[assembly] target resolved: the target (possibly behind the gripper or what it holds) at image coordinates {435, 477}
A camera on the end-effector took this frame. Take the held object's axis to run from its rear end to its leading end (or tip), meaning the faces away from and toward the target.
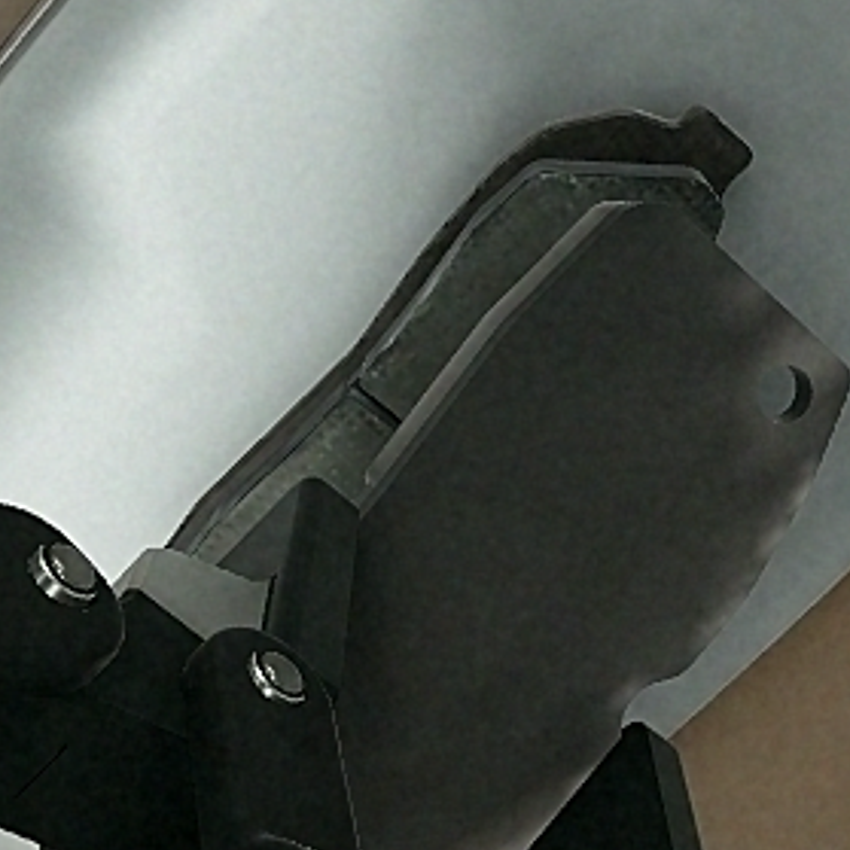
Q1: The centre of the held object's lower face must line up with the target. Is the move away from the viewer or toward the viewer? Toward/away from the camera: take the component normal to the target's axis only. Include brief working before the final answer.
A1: Leading end at (432, 533), target at (435, 477)
Gap along the axis ≈ 25.9 mm
Pushed straight on, it lands at (438, 444)
Its miss has a component of 33.1 px toward the viewer
Scale that way ≈ 6.98 px/mm
Offset = 33.1 / 6.98 = 4.7 mm
=> away
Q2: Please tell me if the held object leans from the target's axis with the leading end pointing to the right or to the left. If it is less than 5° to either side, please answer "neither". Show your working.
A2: Leading end at (432, 533)
10 mm back along its center line: (449, 555)
If it were straight, that would be at (429, 575)
The difference has a component of 18.7 px to the right
At about 9.39 px/mm, that's 18.7 / 9.39 = 2.0 mm
Its rear end leans asin(2.0 / 10) = 12° that way, so its leading end points to the left
=> left
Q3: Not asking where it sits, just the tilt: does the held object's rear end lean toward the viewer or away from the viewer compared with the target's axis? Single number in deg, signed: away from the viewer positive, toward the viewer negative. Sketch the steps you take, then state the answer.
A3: Leading end at (432, 533)
10 mm back along its center line: (449, 555)
If it were straight, that would be at (429, 575)
The difference has a component of 19.6 px toward the viewer
At about 8.14 px/mm, that's 19.6 / 8.14 = 2.4 mm
Its rear end leans asin(2.4 / 10) = 14° that way, so its leading end points away from the viewer
=> -14
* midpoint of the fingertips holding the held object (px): (444, 662)
